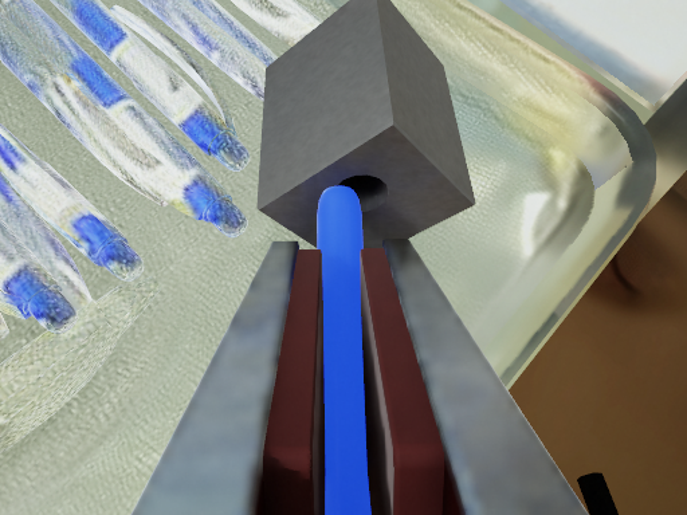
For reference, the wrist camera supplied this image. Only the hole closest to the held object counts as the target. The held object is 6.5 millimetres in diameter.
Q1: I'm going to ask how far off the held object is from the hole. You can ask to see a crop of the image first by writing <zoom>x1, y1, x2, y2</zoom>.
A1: <zoom>110, 70, 480, 440</zoom>
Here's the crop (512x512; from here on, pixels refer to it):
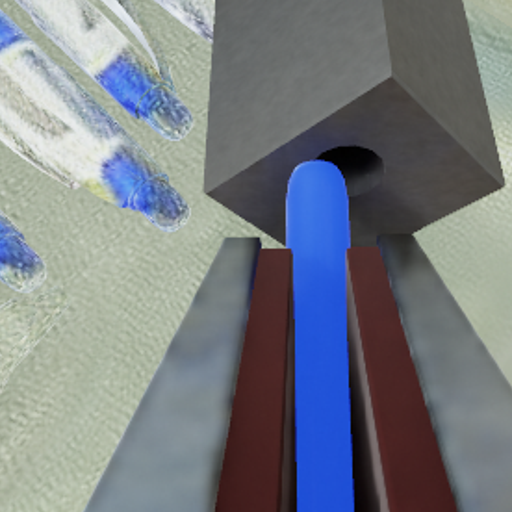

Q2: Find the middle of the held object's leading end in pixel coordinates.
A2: (316, 167)

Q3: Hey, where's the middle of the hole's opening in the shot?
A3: (346, 172)

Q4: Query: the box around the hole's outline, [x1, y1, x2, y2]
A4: [309, 145, 384, 196]

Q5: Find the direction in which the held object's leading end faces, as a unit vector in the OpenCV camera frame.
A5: [-0.03, -0.92, 0.40]

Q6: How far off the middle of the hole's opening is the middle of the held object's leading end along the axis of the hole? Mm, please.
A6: 2.3 mm

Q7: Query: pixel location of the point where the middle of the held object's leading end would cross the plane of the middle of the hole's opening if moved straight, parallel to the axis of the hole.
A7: (315, 152)

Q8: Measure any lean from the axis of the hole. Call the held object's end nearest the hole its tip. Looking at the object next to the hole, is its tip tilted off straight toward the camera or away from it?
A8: Its tip is tilted off toward the camera.

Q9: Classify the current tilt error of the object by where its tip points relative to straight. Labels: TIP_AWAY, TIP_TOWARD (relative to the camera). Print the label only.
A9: TIP_TOWARD

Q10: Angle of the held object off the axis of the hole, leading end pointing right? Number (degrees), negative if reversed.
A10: +1

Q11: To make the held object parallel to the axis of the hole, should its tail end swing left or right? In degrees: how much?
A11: Right, 1°

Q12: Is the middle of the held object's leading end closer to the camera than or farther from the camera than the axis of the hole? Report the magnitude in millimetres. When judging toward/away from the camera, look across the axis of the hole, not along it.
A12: Closer, 3.6 mm

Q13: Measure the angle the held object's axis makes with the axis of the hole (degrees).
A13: 12°
